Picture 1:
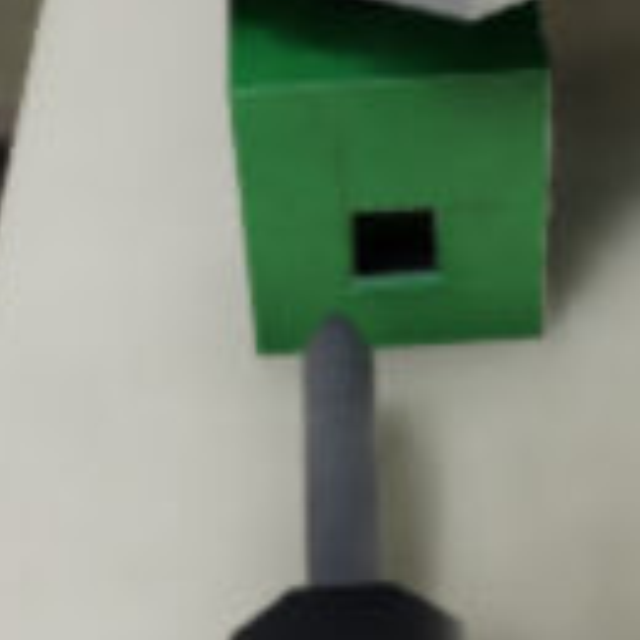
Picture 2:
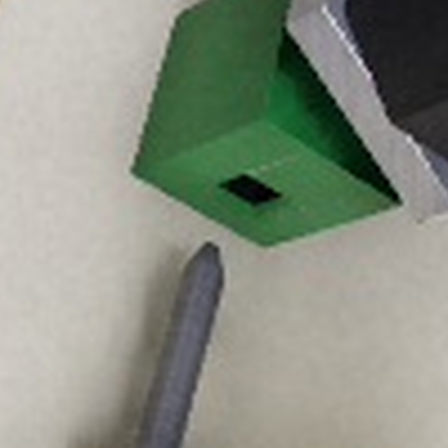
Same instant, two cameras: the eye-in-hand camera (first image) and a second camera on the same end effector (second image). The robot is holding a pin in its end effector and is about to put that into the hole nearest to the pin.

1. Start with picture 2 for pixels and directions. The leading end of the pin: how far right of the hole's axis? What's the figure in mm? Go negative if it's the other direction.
-2.8
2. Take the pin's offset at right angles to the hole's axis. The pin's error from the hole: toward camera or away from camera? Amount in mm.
Toward camera, 3.9 mm.
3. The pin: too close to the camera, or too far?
Too close
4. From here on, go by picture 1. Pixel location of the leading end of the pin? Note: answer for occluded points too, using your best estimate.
(336,320)
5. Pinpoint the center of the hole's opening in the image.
(395,247)
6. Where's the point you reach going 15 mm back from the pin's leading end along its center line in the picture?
(342,479)
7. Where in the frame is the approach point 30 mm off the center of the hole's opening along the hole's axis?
(415,556)
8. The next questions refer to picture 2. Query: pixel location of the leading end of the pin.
(211,244)
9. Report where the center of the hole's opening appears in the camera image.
(249,193)
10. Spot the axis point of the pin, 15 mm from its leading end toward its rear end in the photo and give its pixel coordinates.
(178,366)
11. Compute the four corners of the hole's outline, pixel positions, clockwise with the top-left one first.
(213,188), (246,175), (286,198), (253,211)
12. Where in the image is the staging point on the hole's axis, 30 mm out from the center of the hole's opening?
(189,430)
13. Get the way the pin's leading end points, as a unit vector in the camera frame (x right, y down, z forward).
[0.25, -0.83, 0.49]
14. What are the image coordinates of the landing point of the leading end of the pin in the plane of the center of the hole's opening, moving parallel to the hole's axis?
(230,173)
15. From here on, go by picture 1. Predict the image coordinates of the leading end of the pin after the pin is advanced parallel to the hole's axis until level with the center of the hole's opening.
(333,233)
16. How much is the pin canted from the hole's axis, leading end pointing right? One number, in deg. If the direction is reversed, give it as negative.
0
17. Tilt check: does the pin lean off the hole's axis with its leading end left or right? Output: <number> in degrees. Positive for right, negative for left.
0
